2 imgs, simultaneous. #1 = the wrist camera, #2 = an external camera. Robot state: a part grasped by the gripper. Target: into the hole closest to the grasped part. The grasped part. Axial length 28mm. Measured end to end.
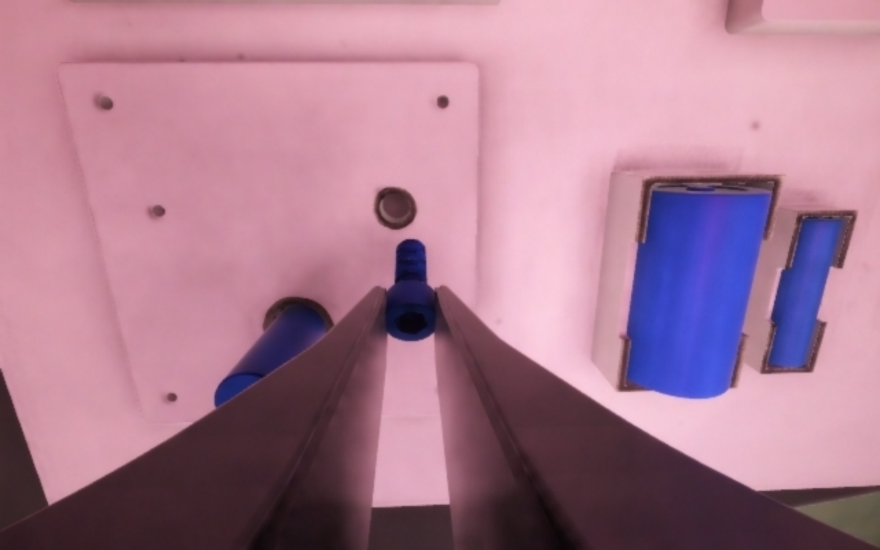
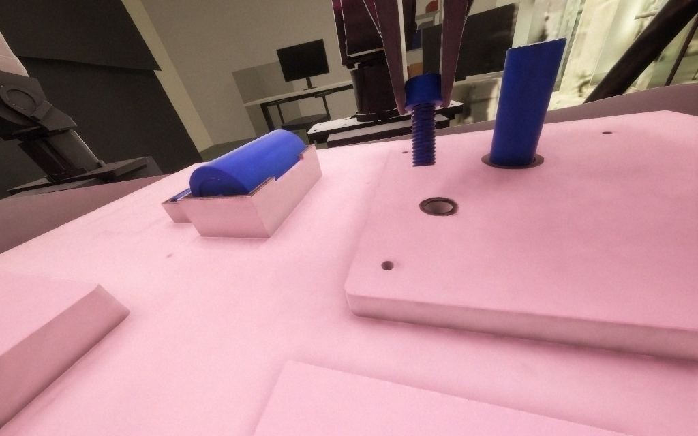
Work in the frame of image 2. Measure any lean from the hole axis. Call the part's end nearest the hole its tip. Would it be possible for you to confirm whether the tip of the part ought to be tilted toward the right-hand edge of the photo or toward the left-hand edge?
It ought to be tilted toward the left-hand edge.
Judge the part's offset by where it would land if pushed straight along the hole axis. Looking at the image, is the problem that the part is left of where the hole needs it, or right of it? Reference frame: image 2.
It's left of it.
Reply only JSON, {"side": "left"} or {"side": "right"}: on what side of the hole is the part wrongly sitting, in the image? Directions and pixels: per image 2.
{"side": "left"}
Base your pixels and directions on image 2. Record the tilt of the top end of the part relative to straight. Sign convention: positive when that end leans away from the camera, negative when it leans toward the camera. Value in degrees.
22.8°
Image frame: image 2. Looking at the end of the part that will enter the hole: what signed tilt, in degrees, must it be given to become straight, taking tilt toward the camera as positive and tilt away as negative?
-22.8°
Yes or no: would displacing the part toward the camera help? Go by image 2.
Yes
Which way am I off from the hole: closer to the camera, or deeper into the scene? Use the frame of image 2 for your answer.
Deeper into the scene.
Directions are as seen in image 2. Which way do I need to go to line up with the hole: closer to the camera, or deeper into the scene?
Closer to the camera.
